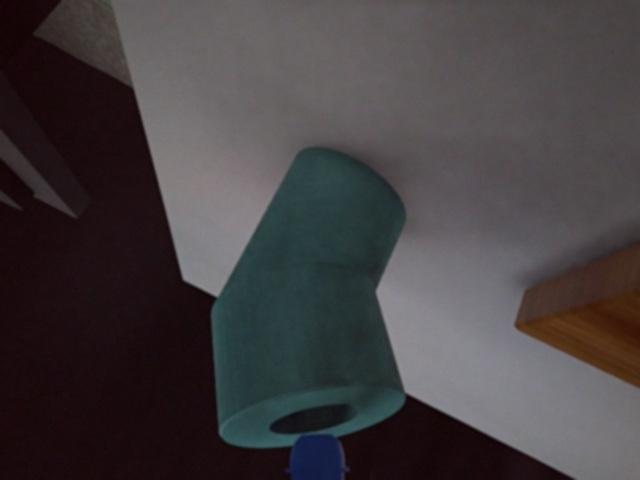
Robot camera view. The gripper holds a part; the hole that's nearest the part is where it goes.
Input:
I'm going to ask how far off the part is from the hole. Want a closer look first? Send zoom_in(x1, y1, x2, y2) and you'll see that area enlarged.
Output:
zoom_in(220, 320, 380, 480)
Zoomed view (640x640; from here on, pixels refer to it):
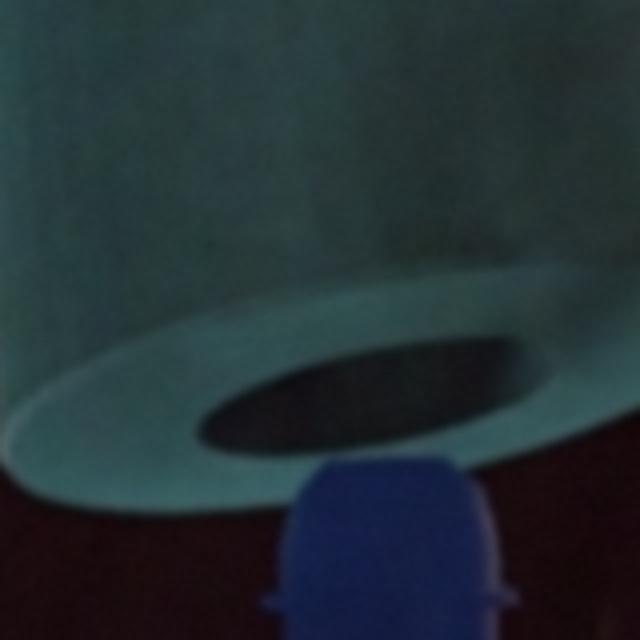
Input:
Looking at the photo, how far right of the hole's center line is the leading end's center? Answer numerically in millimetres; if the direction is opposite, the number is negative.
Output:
-0.2
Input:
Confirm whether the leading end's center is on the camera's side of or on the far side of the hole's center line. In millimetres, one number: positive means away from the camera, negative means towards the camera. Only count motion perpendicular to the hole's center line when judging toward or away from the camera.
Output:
-0.1
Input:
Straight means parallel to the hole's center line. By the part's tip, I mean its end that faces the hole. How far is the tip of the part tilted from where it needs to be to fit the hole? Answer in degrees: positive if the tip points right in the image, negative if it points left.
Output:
+10°
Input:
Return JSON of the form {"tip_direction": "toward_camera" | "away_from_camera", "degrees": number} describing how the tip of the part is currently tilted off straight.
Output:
{"tip_direction": "toward_camera", "degrees": 10}
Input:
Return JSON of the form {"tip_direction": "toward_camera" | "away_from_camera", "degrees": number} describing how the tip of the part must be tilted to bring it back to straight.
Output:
{"tip_direction": "away_from_camera", "degrees": 10}
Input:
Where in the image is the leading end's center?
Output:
(387, 459)
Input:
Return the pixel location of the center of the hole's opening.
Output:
(381, 401)
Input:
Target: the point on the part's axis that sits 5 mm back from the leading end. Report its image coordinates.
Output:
(389, 565)
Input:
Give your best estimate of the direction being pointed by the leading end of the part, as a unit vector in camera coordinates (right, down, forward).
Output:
[-0.02, -0.91, 0.42]
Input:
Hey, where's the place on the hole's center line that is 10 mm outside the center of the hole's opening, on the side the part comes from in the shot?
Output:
(417, 603)
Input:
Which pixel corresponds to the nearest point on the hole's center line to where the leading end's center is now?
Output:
(391, 459)
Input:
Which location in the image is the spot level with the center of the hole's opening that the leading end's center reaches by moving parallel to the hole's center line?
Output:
(377, 401)
